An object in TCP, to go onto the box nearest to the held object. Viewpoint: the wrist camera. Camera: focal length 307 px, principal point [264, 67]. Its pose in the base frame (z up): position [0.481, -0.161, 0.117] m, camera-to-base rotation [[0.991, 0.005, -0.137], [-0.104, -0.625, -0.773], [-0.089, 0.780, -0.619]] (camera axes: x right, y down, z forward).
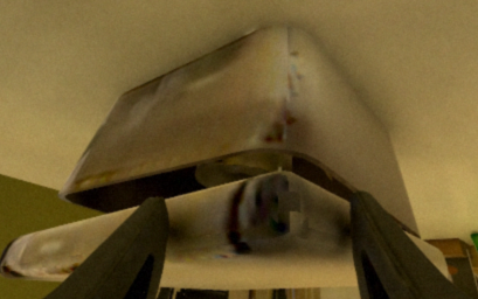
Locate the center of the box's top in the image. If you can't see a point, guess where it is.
[241, 220]
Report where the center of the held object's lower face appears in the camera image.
[239, 240]
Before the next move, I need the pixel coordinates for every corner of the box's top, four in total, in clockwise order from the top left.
[45, 195], [290, 140], [429, 243], [225, 247]
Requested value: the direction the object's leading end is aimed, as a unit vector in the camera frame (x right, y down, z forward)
[0.00, -0.79, 0.62]
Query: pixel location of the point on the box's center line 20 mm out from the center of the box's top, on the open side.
[237, 255]
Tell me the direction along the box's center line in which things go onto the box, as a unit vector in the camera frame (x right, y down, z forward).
[0.09, -0.78, 0.62]
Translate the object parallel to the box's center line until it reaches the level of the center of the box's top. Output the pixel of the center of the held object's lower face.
[241, 218]
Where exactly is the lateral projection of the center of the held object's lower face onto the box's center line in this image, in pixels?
[239, 241]
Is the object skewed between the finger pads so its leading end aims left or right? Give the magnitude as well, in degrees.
1° right
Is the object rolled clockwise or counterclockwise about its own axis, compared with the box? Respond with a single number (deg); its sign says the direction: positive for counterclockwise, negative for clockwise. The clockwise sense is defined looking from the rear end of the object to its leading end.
0
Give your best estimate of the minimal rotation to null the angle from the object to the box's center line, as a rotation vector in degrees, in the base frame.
[-1, -5, 0]
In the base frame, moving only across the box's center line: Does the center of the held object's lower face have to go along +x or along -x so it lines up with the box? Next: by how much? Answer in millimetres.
0.6 mm -x
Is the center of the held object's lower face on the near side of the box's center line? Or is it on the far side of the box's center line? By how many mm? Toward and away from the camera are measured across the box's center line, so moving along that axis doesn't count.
Hard to tell from this view: somewhere between 6.0 mm to the near side and 9.0 mm to the far side. A closer look or another angle would help.
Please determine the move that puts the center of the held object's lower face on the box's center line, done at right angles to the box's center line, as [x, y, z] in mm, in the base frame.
[-0.6, -3.5, 0.0]
